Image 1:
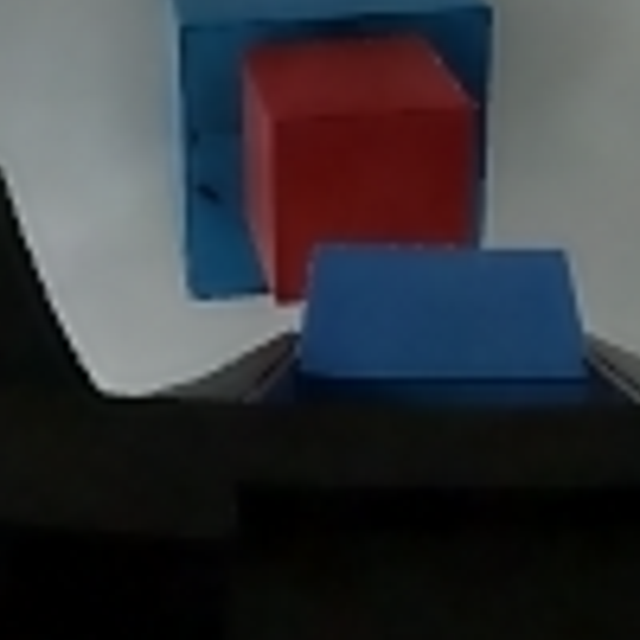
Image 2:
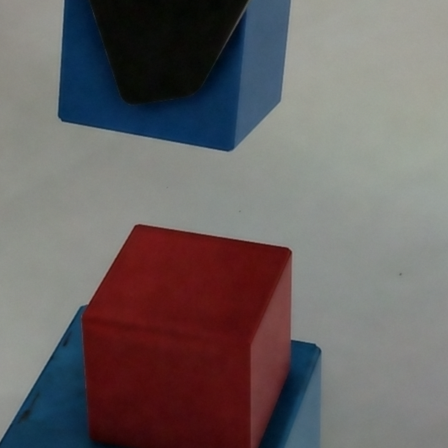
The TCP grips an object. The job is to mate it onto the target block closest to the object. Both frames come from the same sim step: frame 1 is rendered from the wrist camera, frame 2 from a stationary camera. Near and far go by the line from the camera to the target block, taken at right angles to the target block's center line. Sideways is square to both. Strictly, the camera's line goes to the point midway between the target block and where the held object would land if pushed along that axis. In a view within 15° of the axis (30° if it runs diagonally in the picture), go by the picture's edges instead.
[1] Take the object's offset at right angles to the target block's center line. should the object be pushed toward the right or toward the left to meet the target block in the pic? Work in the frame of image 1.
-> toward the right
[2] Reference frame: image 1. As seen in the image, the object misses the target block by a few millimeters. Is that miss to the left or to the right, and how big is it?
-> To the left, 0.9 mm
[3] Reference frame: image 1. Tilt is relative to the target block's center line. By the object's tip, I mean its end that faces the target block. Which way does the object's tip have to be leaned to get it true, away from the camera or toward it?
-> Toward
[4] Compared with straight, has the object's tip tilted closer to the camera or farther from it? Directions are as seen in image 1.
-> Farther from the camera.
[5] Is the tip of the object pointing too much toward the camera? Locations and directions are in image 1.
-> No
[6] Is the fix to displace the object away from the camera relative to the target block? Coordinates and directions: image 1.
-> No
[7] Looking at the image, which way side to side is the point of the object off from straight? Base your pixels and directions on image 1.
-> Right
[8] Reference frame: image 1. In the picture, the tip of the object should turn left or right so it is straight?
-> left
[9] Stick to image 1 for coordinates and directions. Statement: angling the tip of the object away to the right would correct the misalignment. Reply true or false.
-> false
